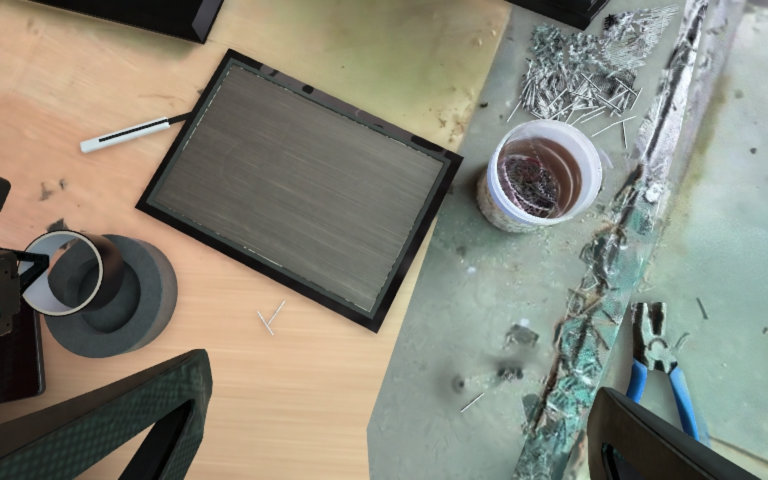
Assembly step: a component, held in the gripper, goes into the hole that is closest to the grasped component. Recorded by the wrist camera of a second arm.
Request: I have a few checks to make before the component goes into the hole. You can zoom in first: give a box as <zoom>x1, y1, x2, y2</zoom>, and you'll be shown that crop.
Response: <zoom>0, 190, 210, 400</zoom>
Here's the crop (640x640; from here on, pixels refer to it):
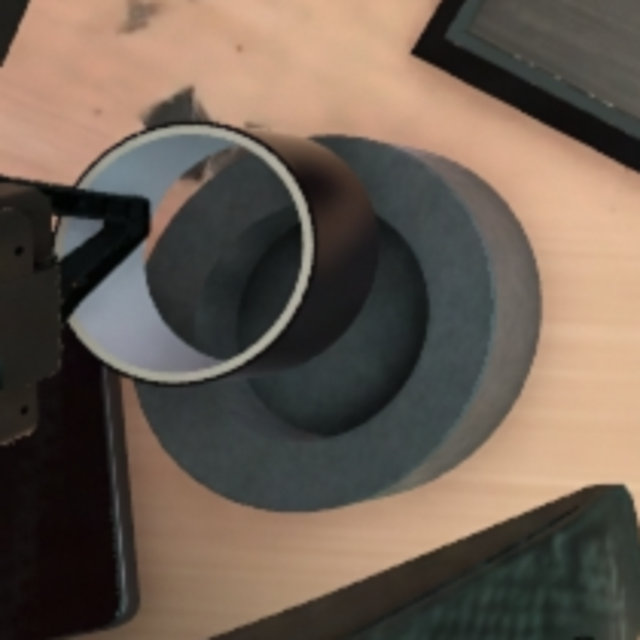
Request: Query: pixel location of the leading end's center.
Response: (255, 252)
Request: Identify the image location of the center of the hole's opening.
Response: (311, 319)
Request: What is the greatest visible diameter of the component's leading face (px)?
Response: 255
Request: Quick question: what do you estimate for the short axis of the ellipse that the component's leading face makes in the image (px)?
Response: 237
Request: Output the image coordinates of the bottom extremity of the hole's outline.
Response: (296, 442)
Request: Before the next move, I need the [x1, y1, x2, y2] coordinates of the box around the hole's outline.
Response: [195, 201, 428, 441]
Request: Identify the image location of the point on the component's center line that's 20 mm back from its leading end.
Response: (208, 252)
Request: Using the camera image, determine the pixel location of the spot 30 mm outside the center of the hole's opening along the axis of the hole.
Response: (242, 320)
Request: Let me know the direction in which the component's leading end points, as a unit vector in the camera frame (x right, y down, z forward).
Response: [-0.01, 0.08, 1.00]
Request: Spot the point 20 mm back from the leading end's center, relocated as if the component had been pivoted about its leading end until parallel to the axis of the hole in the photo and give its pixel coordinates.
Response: (206, 249)
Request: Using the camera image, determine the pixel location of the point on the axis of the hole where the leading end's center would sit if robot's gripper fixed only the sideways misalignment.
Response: (269, 320)
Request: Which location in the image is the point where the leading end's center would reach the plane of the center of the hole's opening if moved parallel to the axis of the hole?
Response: (297, 254)
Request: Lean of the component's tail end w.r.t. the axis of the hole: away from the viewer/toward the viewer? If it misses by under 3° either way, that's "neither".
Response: neither
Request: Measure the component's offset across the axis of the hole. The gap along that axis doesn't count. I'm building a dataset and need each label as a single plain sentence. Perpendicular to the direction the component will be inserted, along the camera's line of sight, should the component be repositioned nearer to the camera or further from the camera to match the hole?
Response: It should be repositioned nearer to the camera.
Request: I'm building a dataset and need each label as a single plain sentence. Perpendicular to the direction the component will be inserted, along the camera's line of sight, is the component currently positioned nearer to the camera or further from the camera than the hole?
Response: It is positioned further from the camera.
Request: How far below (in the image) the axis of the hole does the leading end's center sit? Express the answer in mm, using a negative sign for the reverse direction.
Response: -23.2
